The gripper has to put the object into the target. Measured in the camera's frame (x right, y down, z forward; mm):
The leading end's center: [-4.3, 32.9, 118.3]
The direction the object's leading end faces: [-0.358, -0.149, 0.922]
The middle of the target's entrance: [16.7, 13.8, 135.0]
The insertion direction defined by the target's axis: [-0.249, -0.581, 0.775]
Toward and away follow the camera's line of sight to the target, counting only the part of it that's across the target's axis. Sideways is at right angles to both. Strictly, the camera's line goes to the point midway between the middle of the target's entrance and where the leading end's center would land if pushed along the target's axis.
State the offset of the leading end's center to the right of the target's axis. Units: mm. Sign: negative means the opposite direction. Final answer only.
-27.0
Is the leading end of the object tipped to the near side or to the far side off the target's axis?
far side
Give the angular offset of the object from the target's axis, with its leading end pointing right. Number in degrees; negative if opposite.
-15
